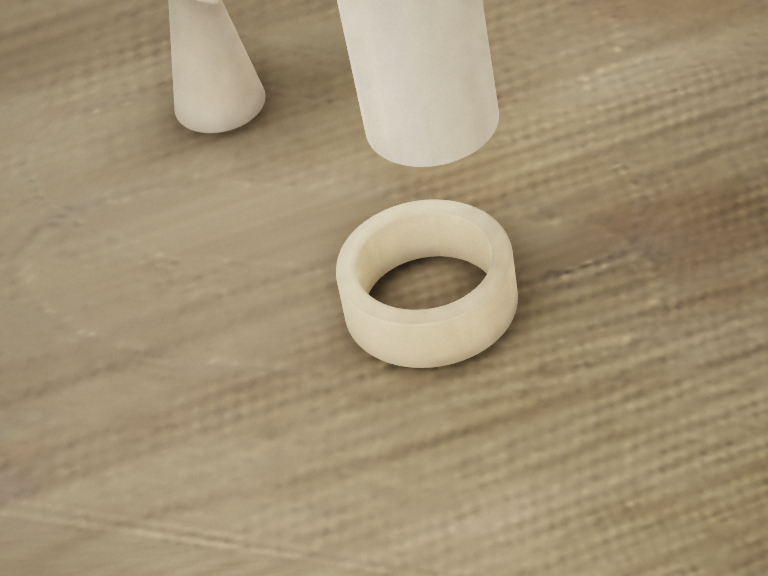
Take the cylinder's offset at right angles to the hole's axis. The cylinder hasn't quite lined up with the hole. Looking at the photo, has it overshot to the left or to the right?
It has overshot to the right.
